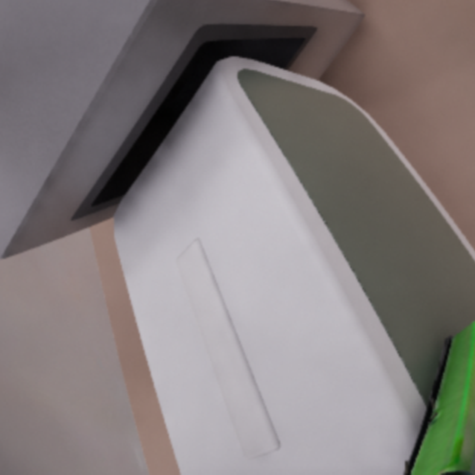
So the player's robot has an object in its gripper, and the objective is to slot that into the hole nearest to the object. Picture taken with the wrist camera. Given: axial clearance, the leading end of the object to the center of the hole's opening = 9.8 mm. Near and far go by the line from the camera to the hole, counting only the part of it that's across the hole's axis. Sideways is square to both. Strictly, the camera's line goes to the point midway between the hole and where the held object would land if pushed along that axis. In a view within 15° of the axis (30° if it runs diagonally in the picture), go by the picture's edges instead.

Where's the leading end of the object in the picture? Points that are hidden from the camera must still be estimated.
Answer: [232, 138]
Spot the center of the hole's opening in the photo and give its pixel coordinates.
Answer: [211, 116]
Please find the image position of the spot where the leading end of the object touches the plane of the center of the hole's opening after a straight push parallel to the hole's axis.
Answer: [212, 118]
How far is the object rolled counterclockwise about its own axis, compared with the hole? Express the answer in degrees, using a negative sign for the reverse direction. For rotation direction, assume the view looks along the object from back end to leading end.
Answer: 1
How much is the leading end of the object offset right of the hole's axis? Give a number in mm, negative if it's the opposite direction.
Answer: 0.0
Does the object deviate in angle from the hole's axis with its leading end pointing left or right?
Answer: Right
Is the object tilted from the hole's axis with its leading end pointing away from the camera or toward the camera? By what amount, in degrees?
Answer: Away, 25°
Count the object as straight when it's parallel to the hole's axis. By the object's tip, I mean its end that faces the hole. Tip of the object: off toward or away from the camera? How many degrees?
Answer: Away, 25°
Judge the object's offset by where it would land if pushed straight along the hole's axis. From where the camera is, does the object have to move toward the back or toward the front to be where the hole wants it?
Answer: front
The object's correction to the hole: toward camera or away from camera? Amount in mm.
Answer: Toward camera, 2.7 mm.
